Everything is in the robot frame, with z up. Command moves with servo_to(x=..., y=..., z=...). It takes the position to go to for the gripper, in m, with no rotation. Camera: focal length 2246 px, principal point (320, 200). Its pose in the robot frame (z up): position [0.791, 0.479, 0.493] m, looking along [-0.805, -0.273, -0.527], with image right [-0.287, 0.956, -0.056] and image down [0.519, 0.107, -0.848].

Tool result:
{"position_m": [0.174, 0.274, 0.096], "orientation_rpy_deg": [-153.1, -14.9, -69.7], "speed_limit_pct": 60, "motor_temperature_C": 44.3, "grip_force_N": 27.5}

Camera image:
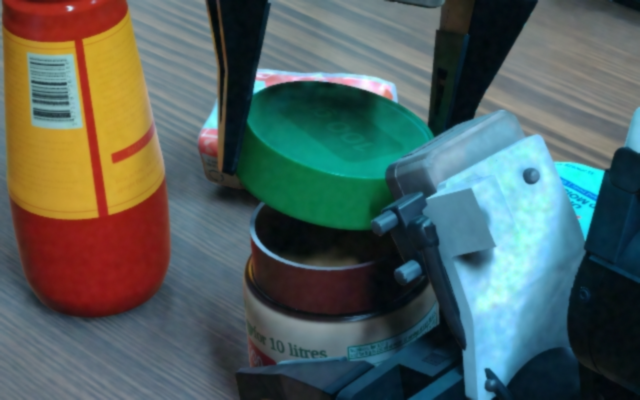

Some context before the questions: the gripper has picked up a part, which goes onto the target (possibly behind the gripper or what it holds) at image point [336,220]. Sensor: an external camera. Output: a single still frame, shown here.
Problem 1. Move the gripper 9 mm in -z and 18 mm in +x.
servo_to(x=0.192, y=0.274, z=0.087)
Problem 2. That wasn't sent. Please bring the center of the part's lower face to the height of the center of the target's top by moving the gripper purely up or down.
servo_to(x=0.174, y=0.274, z=0.086)
